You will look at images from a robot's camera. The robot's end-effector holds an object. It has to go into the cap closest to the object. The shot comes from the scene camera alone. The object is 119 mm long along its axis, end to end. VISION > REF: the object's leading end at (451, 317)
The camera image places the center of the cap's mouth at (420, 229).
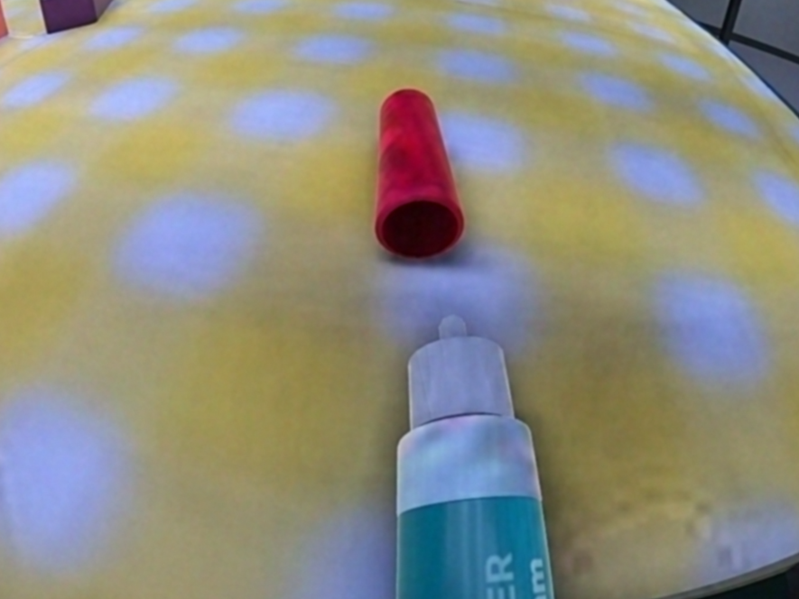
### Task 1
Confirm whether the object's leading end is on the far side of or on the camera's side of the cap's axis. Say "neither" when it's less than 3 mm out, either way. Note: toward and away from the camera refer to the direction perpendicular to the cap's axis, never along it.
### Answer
camera's side
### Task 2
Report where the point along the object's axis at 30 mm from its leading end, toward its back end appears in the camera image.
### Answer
(472, 535)
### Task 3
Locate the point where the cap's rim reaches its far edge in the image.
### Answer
(423, 255)
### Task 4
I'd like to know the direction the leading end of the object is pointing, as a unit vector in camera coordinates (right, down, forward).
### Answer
[0.02, -0.61, 0.79]
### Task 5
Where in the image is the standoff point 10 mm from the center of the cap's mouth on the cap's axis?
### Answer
(424, 271)
